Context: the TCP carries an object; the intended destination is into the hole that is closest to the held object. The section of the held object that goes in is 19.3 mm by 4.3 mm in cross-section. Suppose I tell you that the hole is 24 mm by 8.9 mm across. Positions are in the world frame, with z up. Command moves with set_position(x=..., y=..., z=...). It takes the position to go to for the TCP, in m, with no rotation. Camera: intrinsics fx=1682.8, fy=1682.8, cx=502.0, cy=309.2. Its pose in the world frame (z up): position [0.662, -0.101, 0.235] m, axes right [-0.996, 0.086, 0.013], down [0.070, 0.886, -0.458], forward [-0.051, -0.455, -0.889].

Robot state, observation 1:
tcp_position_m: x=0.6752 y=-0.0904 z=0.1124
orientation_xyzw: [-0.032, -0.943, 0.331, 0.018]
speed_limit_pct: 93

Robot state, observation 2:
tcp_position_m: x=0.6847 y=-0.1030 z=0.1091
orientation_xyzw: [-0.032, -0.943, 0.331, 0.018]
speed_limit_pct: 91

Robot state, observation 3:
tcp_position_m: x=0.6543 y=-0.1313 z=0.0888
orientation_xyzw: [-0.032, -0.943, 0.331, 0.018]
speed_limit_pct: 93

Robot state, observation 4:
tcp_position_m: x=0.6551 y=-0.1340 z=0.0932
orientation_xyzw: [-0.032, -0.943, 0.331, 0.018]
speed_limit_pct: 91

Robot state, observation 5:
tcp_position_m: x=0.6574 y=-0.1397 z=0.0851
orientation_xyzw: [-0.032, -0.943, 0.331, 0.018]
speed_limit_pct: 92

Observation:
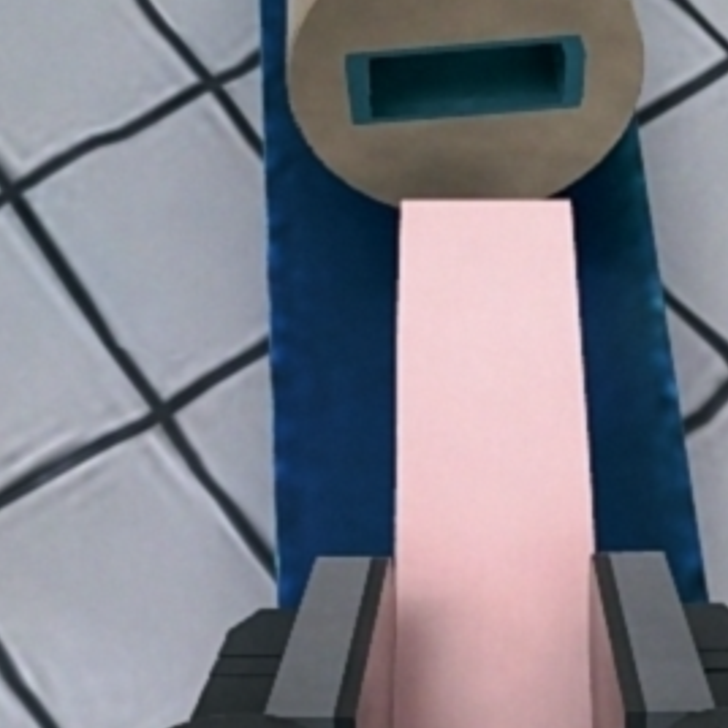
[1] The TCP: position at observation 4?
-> x=0.6551 y=-0.1340 z=0.0932

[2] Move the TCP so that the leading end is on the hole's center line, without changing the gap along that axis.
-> set_position(x=0.6581, y=-0.1405, z=0.0872)
